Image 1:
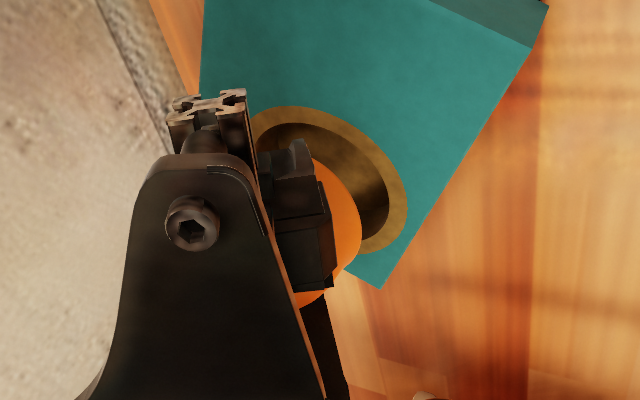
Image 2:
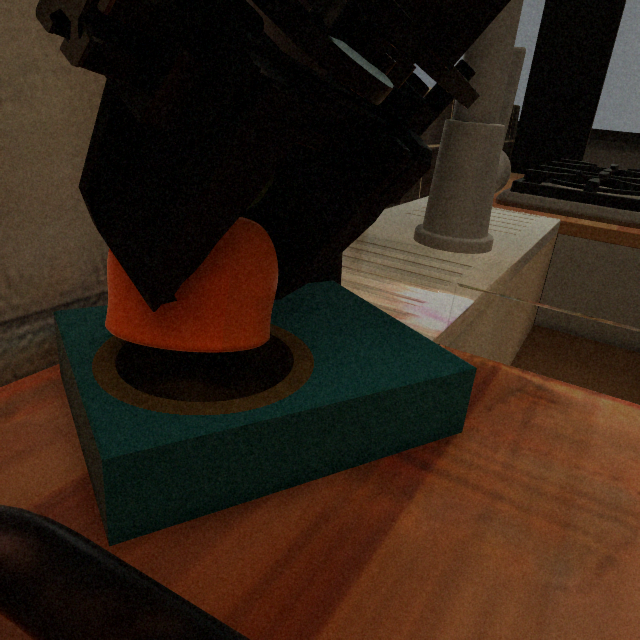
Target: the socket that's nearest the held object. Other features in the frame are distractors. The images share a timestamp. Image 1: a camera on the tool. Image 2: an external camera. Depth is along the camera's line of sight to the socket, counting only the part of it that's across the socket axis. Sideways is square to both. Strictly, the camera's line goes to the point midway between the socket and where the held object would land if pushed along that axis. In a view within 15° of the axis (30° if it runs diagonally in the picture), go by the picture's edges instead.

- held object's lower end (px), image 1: (303, 212)
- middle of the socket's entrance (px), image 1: (317, 187)
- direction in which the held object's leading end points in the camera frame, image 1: [0.54, -0.45, 0.72]
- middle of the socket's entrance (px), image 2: (207, 355)
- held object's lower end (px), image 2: (190, 331)
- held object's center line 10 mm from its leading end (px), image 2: (194, 289)
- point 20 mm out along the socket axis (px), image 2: (207, 276)
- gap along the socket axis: 6.9 mm
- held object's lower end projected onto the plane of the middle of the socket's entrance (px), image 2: (190, 358)
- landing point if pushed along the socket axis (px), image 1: (314, 196)
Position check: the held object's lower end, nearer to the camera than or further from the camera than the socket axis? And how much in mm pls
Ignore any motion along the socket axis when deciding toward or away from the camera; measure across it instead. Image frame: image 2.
nearer, 1.4 mm
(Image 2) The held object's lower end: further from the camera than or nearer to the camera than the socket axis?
nearer
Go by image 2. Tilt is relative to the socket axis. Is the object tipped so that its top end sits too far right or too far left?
right
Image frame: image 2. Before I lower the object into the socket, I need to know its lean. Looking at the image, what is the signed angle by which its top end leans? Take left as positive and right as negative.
-5°
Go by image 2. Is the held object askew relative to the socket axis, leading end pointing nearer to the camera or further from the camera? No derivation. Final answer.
nearer
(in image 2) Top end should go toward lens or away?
toward
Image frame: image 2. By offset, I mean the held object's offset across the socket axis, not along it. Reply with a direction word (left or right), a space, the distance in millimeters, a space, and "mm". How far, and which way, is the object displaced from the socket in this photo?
left 3.9 mm
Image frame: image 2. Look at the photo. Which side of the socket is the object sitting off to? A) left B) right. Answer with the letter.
A
